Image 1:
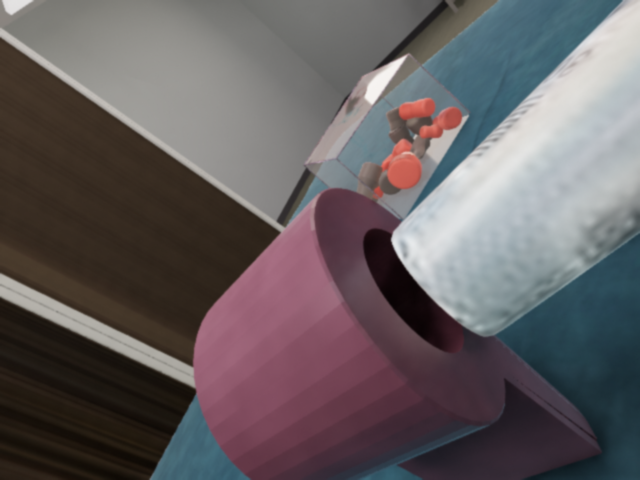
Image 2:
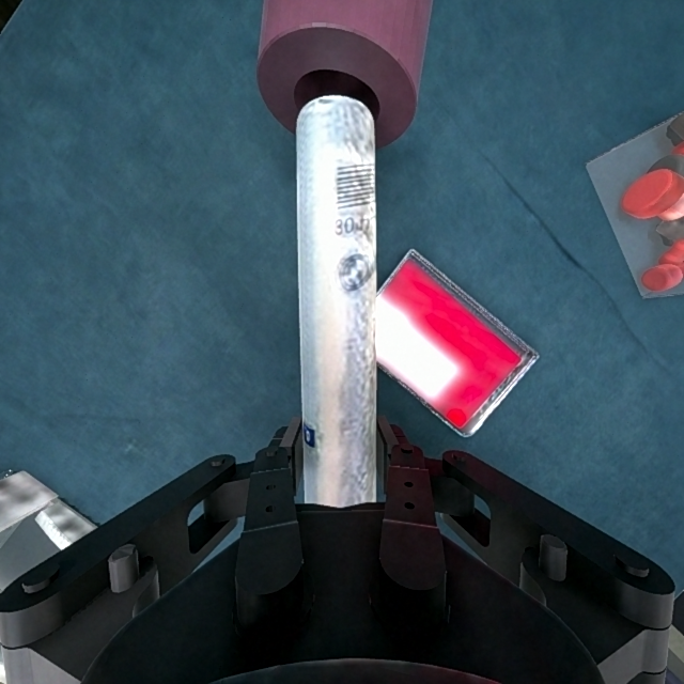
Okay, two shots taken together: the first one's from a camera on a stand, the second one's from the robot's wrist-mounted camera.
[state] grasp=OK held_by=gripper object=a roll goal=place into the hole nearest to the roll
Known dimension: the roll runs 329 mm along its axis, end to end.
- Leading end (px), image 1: (436, 283)
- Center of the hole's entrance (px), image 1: (414, 284)
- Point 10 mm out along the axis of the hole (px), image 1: (445, 261)
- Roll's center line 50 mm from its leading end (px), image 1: (614, 128)
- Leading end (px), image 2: (335, 122)
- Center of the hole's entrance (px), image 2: (337, 106)
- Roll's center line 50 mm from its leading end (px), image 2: (336, 235)
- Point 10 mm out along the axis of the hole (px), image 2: (334, 130)
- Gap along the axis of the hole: 4.2 mm
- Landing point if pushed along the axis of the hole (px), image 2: (336, 113)
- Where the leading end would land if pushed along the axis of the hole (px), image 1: (424, 292)
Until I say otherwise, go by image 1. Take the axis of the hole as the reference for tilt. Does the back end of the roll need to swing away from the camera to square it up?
No
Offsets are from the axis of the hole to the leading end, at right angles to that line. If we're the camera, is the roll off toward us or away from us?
away from us
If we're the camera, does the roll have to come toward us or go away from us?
toward us
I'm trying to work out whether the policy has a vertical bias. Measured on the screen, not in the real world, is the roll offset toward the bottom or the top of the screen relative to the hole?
Bottom
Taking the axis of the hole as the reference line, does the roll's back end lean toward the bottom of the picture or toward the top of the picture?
Up
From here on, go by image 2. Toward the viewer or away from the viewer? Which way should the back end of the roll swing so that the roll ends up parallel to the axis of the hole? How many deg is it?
Away, 1 degree
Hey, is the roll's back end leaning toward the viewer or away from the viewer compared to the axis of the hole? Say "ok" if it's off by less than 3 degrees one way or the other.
ok
